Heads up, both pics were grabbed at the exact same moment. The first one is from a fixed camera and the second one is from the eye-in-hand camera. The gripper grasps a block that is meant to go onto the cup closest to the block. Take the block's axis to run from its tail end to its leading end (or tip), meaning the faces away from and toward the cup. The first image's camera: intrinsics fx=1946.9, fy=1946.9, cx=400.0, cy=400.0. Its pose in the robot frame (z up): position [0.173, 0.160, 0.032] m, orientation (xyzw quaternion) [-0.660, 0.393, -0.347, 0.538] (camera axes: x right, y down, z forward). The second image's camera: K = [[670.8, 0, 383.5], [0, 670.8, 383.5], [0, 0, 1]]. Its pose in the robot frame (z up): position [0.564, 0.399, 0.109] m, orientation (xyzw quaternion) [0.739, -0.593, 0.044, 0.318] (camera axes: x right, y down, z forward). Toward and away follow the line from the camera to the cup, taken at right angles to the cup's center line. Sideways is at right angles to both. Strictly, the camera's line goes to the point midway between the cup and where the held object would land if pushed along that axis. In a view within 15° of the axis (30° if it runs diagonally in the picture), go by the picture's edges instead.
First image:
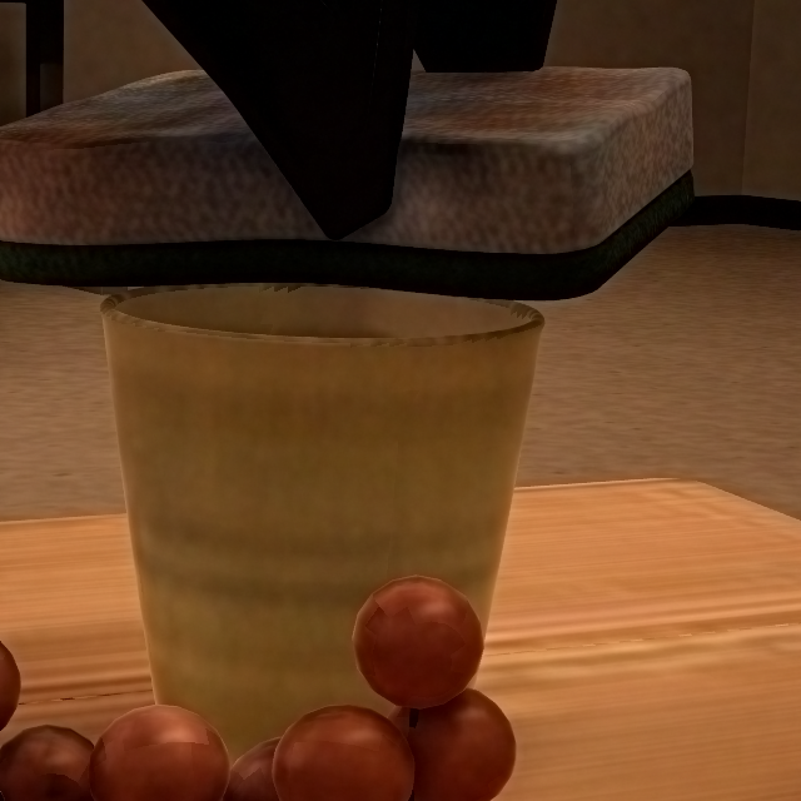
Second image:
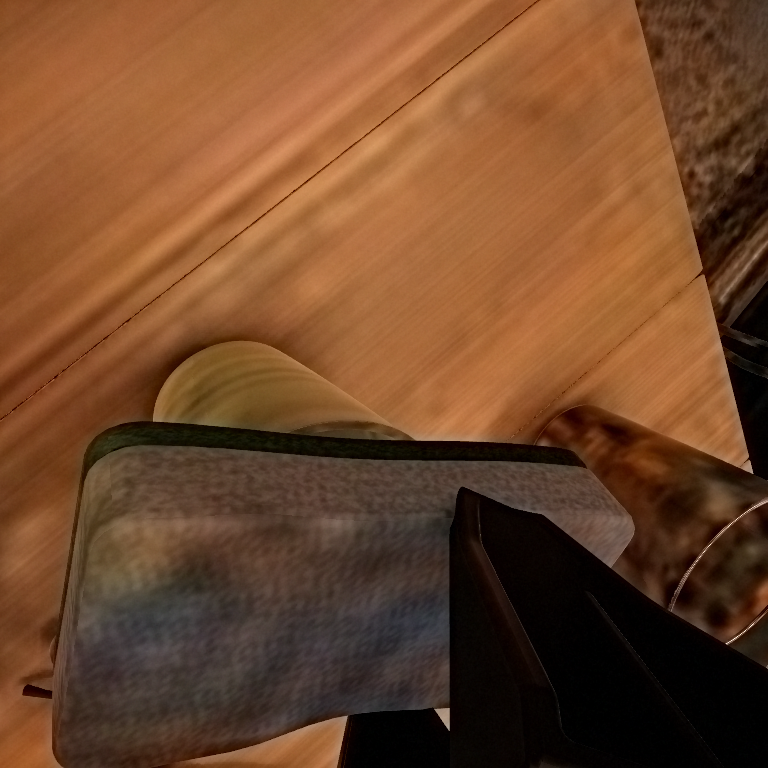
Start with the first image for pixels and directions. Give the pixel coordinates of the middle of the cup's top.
[323, 305]
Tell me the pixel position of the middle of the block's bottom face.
[343, 242]
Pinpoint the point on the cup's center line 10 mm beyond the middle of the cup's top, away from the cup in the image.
[324, 248]
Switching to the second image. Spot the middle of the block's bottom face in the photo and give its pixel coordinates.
[338, 550]
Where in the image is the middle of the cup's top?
[317, 558]
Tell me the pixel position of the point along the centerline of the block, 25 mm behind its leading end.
[374, 641]
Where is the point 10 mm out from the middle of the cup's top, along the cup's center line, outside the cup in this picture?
[332, 584]
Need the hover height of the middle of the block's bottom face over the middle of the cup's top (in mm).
10.2 mm
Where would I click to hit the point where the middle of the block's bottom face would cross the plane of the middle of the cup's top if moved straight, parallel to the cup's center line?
[321, 524]
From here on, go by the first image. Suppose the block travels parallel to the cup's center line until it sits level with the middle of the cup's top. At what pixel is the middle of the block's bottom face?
[341, 299]
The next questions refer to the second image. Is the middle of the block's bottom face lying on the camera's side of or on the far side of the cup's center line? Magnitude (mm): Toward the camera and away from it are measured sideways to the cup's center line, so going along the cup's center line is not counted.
camera's side, 8.9 mm
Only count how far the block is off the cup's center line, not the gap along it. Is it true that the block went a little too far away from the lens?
No
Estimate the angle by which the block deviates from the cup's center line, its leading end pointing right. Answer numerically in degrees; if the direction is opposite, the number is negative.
8
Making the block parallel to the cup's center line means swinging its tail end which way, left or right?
right
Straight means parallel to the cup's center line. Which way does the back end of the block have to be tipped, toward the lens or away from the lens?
Toward the lens
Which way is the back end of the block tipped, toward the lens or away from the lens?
Away from the lens
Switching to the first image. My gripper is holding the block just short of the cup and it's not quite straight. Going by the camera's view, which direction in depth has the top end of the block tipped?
Toward the camera
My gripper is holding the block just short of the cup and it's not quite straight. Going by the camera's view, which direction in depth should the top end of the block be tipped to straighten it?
Away from the camera
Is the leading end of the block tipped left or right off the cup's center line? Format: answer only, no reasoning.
right
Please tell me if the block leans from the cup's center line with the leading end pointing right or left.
right
